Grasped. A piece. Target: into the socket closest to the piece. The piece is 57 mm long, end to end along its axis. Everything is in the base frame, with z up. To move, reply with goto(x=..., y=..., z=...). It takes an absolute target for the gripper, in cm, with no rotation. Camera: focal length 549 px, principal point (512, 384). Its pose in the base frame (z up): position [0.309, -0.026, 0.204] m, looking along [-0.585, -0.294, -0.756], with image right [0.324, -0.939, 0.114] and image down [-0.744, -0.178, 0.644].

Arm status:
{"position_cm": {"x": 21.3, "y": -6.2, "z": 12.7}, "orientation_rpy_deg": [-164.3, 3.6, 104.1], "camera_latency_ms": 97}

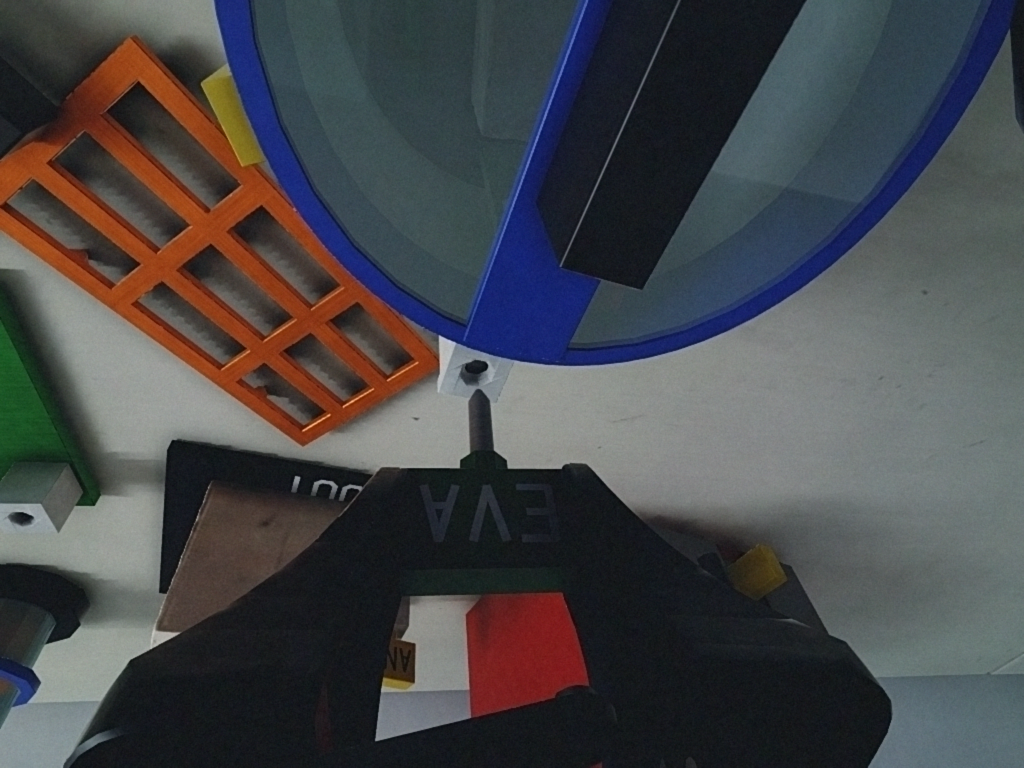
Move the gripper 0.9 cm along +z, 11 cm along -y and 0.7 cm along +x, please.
goto(x=22.0, y=-17.2, z=13.6)
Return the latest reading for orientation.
[-164.3, 3.6, 104.1]
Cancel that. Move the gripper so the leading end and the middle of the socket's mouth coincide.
goto(x=21.4, y=-6.2, z=12.0)
